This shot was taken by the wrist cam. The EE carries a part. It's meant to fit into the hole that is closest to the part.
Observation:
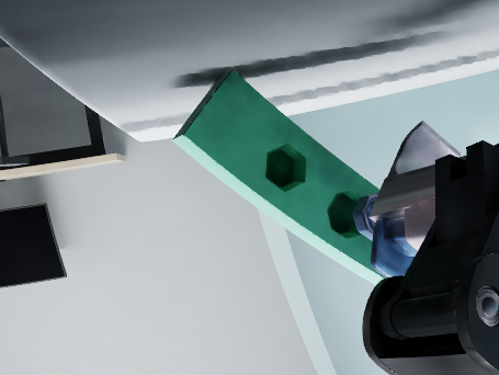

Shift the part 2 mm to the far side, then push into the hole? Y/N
No. That move goes the wrong way. Tilt the part's tail end 9.1 degrees toward the bottom of the picture and 8.0 degrees to the near side, pivoting on its leading end. Shift the part 2 mm to the near side. Then slide it straight in.
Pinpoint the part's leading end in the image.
(371, 217)
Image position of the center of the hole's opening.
(349, 214)
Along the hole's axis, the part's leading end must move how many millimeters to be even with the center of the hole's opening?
16 mm
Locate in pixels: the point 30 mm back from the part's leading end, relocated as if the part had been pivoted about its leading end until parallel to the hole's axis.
(413, 220)
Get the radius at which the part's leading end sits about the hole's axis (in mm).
2 mm
